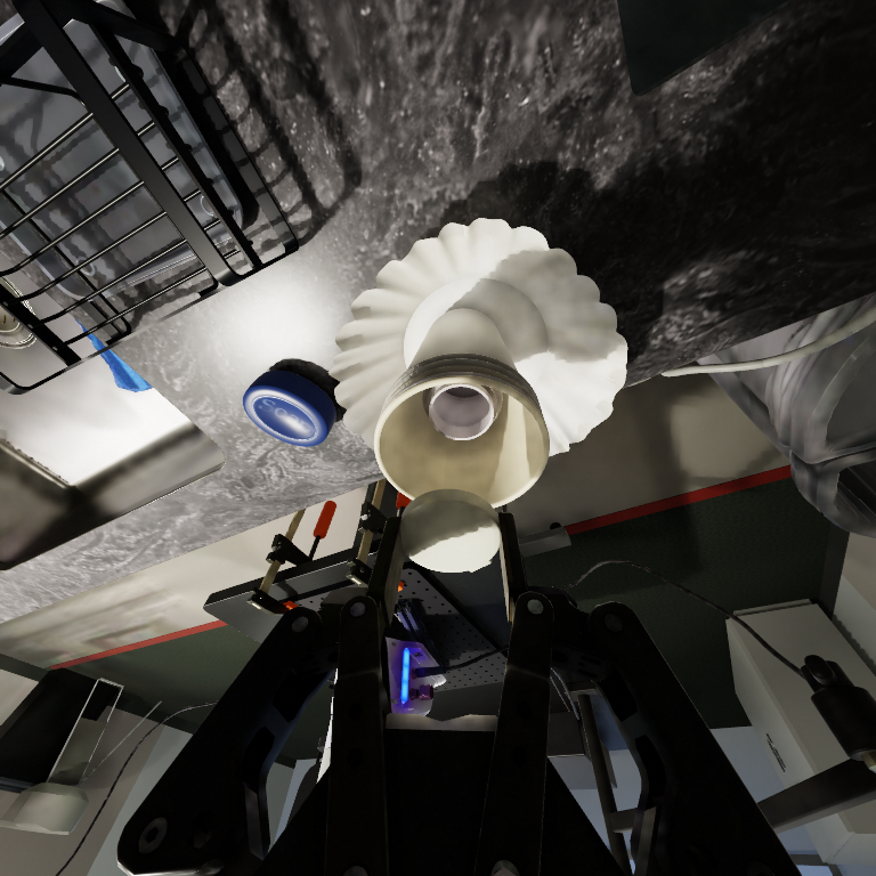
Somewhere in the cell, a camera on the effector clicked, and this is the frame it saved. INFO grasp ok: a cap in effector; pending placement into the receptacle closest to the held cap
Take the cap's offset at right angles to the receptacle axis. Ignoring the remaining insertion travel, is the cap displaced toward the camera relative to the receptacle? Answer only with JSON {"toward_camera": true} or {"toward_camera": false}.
{"toward_camera": false}
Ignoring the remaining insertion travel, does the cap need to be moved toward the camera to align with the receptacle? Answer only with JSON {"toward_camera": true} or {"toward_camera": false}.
{"toward_camera": true}
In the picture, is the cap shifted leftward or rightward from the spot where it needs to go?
It's shifted leftward.
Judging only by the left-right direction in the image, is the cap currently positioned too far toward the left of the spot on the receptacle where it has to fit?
Yes
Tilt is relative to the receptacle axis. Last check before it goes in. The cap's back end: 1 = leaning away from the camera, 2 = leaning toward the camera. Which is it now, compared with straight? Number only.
2
